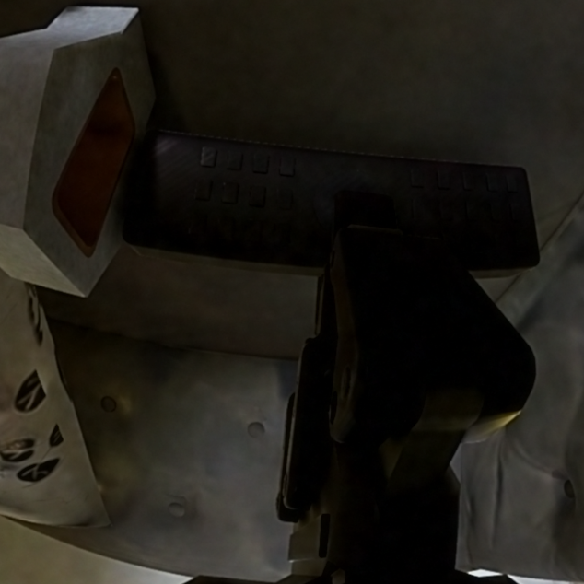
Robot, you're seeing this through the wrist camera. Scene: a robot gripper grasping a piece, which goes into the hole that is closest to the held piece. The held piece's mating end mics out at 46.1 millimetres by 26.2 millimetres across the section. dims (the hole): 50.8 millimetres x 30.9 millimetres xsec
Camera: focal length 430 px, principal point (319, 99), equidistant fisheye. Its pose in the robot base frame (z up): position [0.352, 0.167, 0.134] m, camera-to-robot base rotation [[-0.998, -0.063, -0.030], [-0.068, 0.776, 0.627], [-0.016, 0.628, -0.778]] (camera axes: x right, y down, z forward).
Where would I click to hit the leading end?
(138, 192)
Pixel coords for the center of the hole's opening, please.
(100, 160)
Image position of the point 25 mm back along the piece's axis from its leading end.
(200, 201)
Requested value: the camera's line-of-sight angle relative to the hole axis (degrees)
64°
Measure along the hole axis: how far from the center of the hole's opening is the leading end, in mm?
2.1 mm
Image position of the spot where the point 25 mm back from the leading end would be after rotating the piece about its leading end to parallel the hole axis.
(199, 199)
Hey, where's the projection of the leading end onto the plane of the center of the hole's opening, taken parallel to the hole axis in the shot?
(133, 191)
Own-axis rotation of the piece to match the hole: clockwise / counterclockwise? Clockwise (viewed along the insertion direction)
clockwise
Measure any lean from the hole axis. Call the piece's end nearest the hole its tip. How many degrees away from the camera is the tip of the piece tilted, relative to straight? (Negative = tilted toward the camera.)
-4°
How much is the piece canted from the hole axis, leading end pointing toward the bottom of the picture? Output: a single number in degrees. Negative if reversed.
-1
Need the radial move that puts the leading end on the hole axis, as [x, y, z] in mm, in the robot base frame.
[-0.8, -32.0, 13.4]
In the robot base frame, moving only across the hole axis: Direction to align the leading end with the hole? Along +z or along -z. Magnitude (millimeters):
+z, 13.4 mm
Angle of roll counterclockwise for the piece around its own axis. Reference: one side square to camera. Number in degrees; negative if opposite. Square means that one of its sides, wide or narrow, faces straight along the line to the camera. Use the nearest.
-19
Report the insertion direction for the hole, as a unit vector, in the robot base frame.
[1.00, -0.03, 0.00]
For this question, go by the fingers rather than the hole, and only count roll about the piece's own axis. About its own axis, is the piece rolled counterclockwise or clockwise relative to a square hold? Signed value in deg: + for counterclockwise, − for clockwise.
29
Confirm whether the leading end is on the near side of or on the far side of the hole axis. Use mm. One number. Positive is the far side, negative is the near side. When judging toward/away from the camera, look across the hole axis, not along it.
33.4
